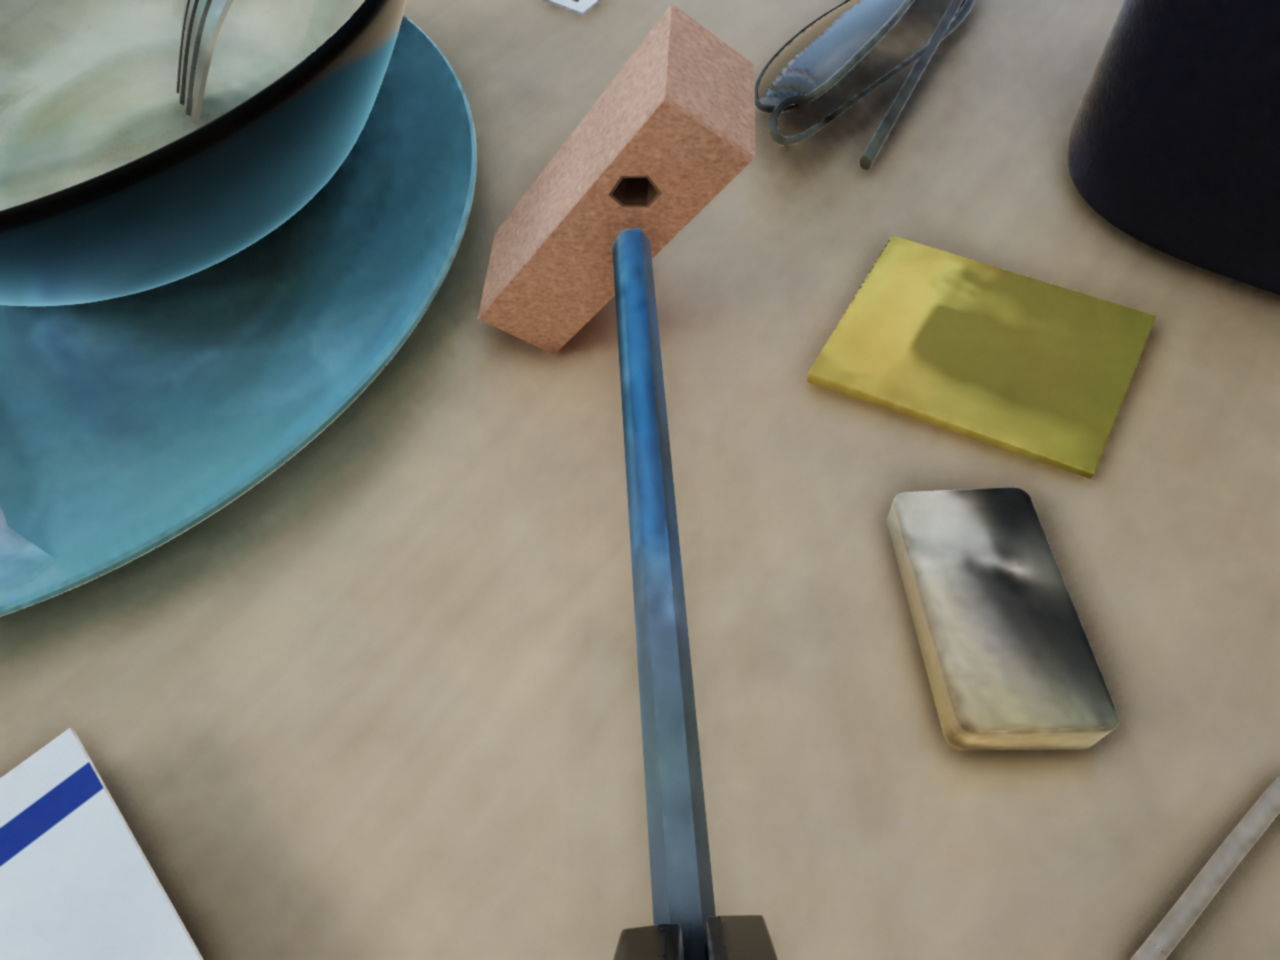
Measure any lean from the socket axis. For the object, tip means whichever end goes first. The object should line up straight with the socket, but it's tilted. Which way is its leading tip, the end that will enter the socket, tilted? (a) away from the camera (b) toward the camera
a

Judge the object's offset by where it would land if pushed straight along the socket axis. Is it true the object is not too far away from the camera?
Yes

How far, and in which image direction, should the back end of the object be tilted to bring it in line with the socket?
6° to the left

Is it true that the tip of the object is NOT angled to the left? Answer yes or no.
no
